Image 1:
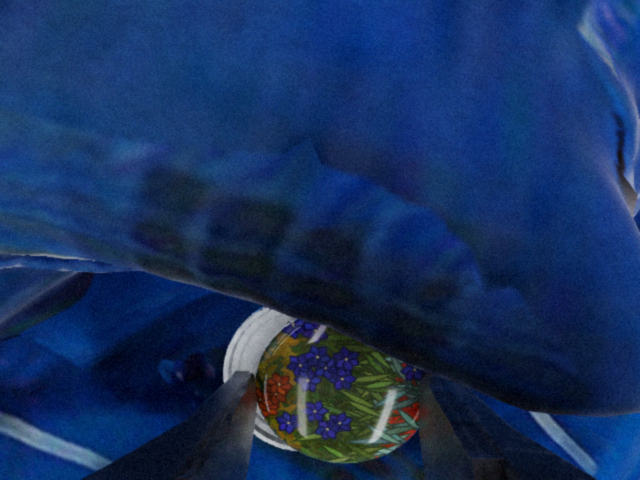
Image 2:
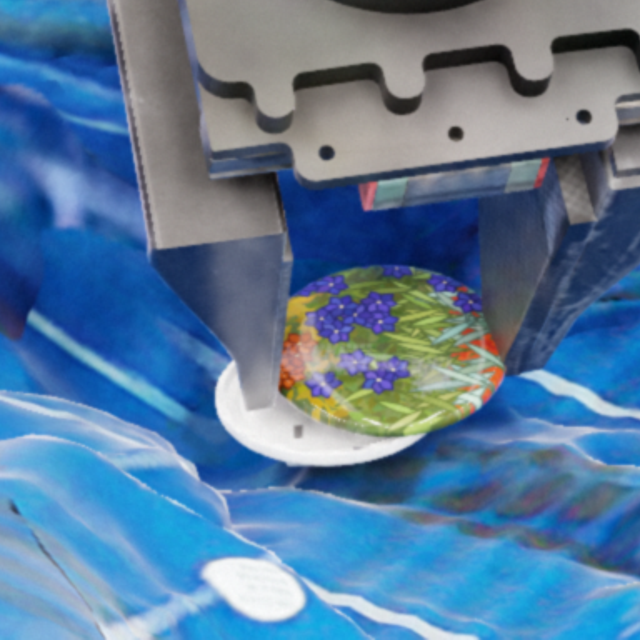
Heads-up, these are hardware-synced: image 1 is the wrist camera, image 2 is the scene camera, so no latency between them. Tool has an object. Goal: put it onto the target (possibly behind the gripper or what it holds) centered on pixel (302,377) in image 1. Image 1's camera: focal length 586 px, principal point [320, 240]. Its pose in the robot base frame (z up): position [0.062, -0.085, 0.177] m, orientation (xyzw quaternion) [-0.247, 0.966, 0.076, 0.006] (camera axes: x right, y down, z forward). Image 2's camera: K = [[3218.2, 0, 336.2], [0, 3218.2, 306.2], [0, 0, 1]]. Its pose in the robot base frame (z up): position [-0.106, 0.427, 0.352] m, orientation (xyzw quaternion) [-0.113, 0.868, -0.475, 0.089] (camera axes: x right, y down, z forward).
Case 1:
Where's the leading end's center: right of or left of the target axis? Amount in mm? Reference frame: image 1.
10.4 mm right
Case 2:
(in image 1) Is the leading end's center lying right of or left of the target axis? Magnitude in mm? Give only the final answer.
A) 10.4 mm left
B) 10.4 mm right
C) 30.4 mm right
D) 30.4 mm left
B
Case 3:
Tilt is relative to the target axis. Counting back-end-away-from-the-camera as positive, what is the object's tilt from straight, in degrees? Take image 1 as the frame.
10 degrees
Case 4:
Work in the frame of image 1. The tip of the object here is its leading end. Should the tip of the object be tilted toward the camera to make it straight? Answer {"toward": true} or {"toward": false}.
{"toward": false}
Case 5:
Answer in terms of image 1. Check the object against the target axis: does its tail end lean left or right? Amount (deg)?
1° right
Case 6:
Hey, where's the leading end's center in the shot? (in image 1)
[343, 385]
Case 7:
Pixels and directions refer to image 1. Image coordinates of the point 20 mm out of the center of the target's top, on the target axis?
[295, 410]
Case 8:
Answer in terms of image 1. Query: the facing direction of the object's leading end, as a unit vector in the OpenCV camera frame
[0.04, -0.32, 0.95]
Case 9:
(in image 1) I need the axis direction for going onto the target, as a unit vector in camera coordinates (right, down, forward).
[0.05, -0.14, 0.99]
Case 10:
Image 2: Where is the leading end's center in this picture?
[386, 354]
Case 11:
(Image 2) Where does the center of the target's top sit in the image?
[331, 387]
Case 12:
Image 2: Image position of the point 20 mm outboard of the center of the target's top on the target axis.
[325, 292]
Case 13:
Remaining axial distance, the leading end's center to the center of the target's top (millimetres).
5.1 mm
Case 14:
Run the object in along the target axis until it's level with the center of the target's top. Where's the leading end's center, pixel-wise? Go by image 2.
[387, 378]
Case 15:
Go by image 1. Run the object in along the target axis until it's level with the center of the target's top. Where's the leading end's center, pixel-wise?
[343, 377]
